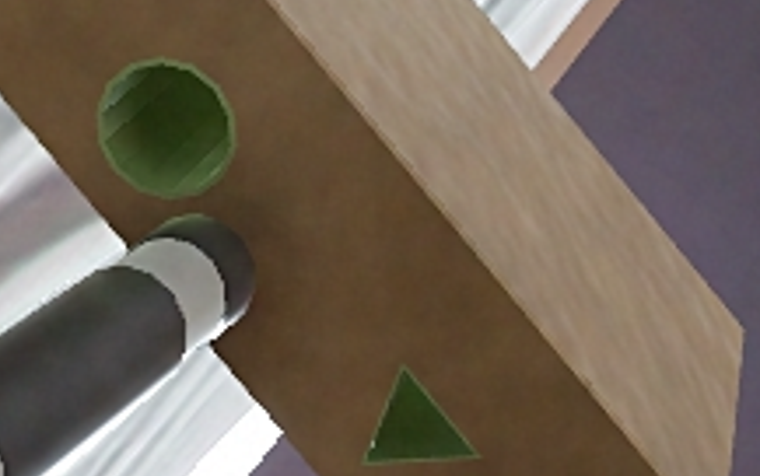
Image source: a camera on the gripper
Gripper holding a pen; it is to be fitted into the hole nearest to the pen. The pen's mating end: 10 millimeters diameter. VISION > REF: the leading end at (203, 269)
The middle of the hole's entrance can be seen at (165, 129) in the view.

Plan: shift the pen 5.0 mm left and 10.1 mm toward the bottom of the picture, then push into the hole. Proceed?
No. That move goes the wrong way. Tilt the pen's back end 3° right and 5° toward the bottom of the picture, pivoting on its leading end. Move the pen 5.0 mm left and 10.1 mm toward the top of the picture. Then push it straight in.
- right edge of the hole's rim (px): (230, 135)
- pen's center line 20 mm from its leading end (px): (109, 341)
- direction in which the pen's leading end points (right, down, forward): [0.35, -0.22, 0.91]
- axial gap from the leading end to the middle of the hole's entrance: 5.4 mm
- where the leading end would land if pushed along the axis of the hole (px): (221, 246)
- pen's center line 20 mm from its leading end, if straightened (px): (124, 364)
